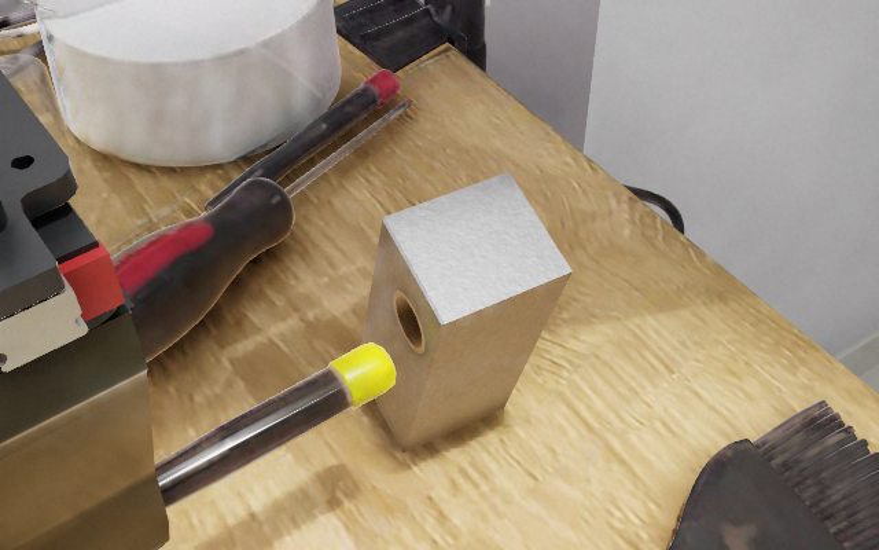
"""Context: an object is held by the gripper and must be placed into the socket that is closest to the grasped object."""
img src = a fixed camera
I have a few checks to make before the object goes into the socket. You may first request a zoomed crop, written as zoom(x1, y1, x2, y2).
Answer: zoom(190, 190, 490, 490)
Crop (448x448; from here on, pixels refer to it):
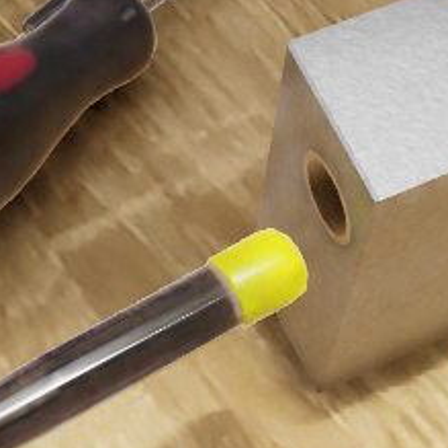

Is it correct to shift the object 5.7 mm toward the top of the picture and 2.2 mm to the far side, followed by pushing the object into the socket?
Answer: Not yet. Tilt the object's tail end 6° toward the top of the picture and 5° to the far side, pivoting on its leading end. Then make that move, and guide it straight in.
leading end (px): (292, 257)
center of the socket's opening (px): (326, 197)
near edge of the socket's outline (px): (338, 192)
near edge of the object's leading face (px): (304, 252)
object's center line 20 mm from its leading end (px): (164, 328)
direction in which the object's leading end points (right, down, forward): [0.81, -0.42, 0.41]
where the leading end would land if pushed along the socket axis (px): (346, 234)
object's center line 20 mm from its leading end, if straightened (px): (155, 314)
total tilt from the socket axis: 7°
